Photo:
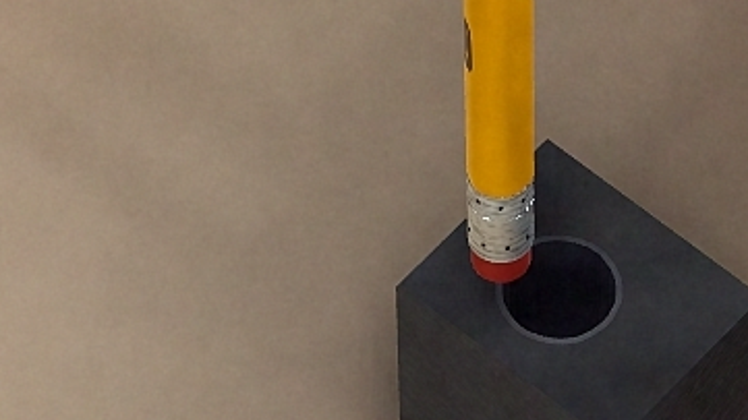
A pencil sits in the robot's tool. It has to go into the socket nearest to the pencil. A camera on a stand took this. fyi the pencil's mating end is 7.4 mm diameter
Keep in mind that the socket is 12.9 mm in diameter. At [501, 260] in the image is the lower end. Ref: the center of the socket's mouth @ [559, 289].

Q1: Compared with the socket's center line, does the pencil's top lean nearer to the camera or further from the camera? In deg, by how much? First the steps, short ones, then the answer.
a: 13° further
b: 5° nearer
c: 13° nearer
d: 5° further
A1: Lower end at [501, 260]
30 mm back along its center line: [499, 97]
If it were straight, that would be at [501, 117]
The difference has a component of 20.4 px further from the camera
At about 7.9 px/mm, that's 20.4 / 7.9 = 2.6 mm
Its top leans asin(2.6 / 30) = 5° that way, so its lower end points nearer to the camera
So: d
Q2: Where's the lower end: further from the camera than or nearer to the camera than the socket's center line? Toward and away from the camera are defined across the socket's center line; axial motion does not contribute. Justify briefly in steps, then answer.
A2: Lower end at [501, 260], socket at [559, 289]
Gap along the axis ≈ 4.7 mm
Pushed straight in, it lands at [501, 282]
Its miss has a component of 6.3 px further from the camera
Scale that way ≈ 7.68 px/mm
Offset = 6.3 / 7.68 = 0.8 mm
So: further
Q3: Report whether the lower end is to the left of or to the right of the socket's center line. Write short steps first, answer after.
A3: Lower end at [501, 260], socket at [559, 289]
Gap along the axis ≈ 4.7 mm
Pushed straight in, it lands at [501, 282]
Its miss has a component of 58.1 px to the left
Scale that way ≈ 8.93 px/mm
Offset = 58.1 / 8.93 = 6.5 mm
So: left
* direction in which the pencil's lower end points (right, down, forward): [0.04, 0.57, 0.82]
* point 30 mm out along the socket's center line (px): [561, 148]
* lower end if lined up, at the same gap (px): [559, 267]
